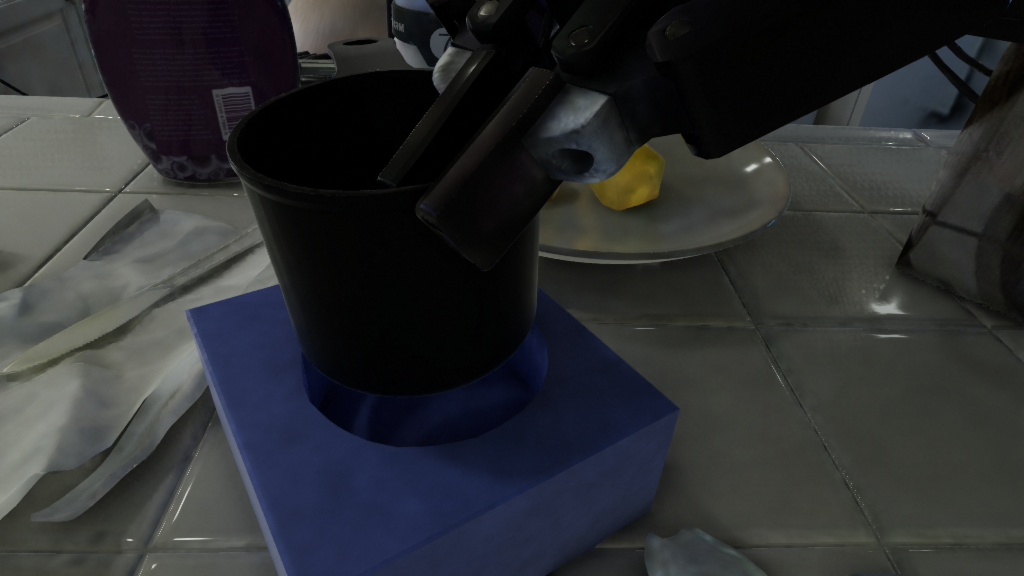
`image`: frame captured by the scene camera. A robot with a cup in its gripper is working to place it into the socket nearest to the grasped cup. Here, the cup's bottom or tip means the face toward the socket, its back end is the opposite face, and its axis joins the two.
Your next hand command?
Tilt the cup's back end 3° right, pivoting on its bottom. Shift the cup 2 mm right and 5 mm closer to the camera. Then push it straight in.
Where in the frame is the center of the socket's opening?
[425, 351]
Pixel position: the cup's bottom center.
[417, 318]
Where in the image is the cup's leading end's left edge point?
[301, 329]
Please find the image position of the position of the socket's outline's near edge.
[430, 447]
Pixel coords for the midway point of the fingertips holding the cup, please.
[432, 229]
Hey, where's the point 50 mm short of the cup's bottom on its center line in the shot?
[398, 165]
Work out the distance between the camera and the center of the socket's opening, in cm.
19.2 cm
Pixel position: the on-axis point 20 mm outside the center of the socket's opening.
[423, 298]
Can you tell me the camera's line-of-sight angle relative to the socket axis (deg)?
49°
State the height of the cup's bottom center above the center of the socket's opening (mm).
9 mm
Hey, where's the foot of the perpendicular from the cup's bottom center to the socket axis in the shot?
[424, 328]
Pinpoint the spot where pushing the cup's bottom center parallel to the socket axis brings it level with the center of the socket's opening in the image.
[418, 340]
